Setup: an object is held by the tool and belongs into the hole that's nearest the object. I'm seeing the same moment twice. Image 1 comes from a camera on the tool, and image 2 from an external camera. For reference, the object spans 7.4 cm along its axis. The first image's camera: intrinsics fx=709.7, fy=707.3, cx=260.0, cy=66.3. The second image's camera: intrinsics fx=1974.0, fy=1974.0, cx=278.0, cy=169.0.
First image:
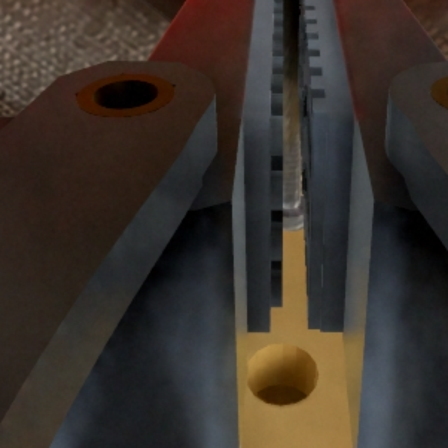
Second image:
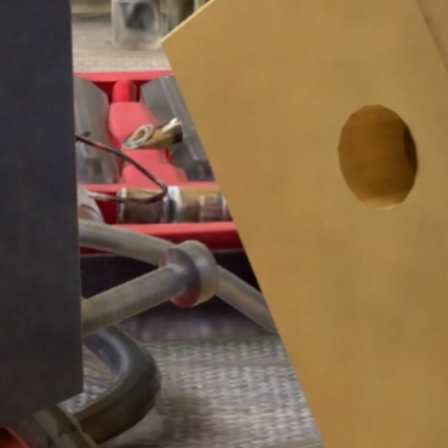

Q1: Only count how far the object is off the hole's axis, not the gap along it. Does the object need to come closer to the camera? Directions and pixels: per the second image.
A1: Yes.
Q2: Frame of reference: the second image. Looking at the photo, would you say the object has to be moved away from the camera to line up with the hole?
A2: No
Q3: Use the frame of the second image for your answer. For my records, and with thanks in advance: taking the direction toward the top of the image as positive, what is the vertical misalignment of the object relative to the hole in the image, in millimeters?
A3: -7.7 mm
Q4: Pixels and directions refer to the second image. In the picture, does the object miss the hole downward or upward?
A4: It misses downward in the picture.
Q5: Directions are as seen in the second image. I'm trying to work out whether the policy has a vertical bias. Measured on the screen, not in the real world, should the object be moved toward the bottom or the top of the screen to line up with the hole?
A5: Top
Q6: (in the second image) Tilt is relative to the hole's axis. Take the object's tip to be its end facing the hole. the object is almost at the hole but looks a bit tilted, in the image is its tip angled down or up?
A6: its tip is angled up.
